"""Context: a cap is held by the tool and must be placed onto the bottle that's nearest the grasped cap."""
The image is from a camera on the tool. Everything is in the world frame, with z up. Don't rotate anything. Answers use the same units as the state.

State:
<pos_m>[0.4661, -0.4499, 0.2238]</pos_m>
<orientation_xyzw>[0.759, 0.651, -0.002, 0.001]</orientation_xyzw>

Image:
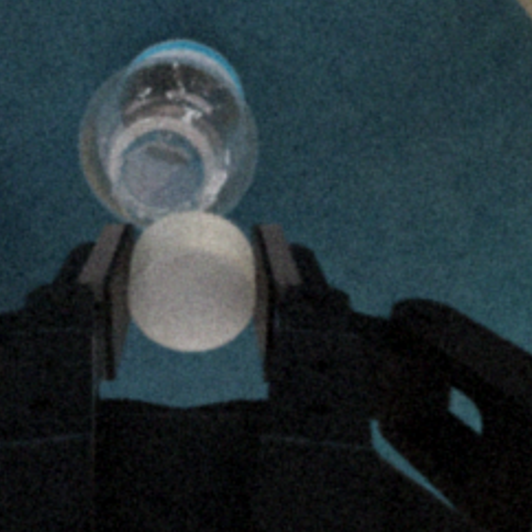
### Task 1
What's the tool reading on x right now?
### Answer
0.4661
